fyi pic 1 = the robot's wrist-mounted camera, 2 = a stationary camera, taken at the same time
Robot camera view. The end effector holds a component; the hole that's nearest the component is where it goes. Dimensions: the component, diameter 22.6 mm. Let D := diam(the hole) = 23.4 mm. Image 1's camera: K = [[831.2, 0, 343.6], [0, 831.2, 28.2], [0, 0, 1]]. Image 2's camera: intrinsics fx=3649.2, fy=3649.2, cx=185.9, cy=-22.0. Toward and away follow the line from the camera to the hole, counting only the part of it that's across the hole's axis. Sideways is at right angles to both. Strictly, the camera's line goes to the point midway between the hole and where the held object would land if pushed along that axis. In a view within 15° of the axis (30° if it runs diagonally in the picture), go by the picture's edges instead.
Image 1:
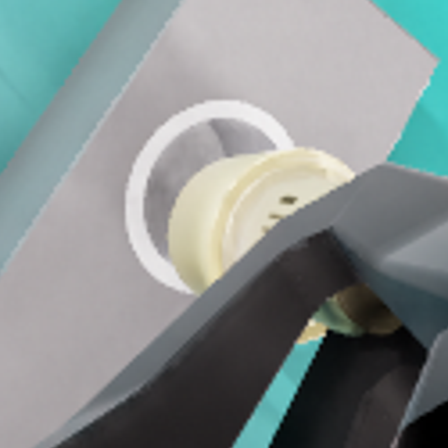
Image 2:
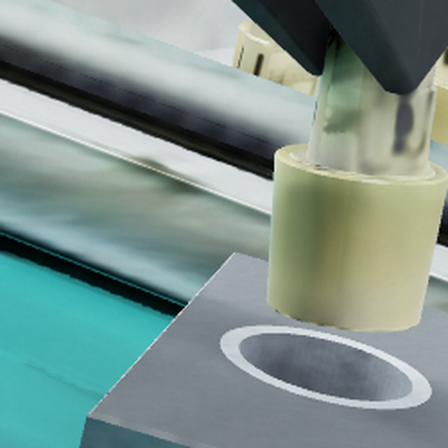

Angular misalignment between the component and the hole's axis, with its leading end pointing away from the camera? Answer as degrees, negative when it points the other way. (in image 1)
6.2
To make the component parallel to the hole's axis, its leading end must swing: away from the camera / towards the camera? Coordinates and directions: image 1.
Towards
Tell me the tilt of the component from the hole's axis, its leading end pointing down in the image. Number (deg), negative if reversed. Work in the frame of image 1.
3.8
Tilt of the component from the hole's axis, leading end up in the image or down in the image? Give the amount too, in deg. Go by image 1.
Down, 3.8°
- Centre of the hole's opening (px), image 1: (219, 196)
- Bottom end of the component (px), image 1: (236, 229)
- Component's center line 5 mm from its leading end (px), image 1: (250, 233)
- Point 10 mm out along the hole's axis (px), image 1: (249, 208)
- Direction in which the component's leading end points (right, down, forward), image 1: [-0.48, 0.12, 0.87]
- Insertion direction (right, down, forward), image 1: [-0.54, 0.01, 0.84]
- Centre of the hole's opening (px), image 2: (325, 366)
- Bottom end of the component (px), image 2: (342, 312)
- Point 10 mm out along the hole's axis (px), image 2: (343, 293)
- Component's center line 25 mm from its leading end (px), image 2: (368, 120)
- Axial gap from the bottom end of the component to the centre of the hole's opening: 8.5 mm
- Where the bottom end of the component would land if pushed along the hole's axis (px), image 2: (327, 374)
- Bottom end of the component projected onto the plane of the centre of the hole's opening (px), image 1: (212, 218)
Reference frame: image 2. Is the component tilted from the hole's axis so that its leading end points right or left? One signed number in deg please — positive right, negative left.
6.3
